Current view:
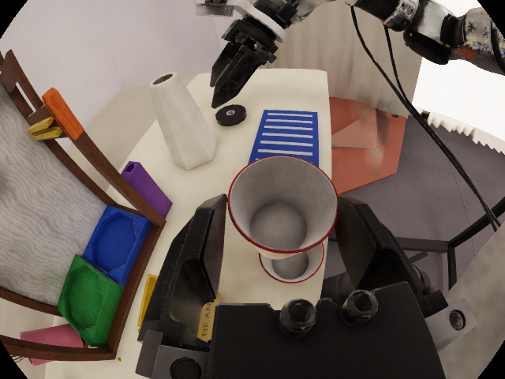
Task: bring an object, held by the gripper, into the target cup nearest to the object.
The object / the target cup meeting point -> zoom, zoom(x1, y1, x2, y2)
zoom(220, 190, 380, 350)
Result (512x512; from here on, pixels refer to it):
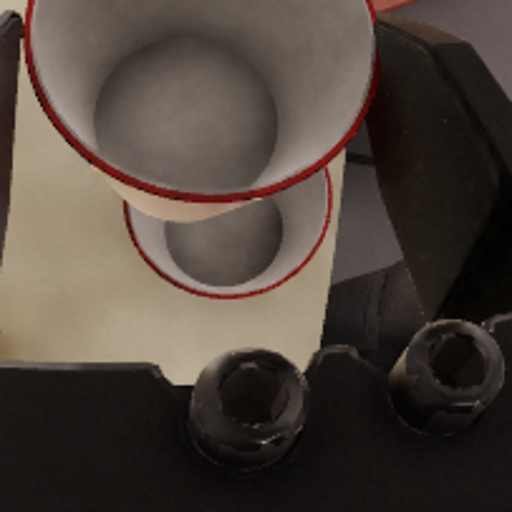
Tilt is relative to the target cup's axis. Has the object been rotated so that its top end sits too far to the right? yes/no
yes
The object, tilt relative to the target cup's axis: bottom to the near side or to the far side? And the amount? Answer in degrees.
1° to the far side
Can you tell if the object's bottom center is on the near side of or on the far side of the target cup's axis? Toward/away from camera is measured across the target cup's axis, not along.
Far side
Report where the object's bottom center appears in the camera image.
(181, 142)
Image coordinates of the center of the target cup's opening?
(228, 194)
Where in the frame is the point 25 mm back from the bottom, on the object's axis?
(192, 94)
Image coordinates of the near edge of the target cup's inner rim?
(227, 292)
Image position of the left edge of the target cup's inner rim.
(129, 193)
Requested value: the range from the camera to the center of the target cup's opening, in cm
16.7 cm
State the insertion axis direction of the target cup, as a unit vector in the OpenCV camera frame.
[0.14, 0.56, 0.81]
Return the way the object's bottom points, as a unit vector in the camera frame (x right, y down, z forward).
[0.03, 0.55, 0.84]
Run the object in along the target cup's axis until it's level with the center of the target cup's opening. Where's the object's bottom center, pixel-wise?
(185, 185)
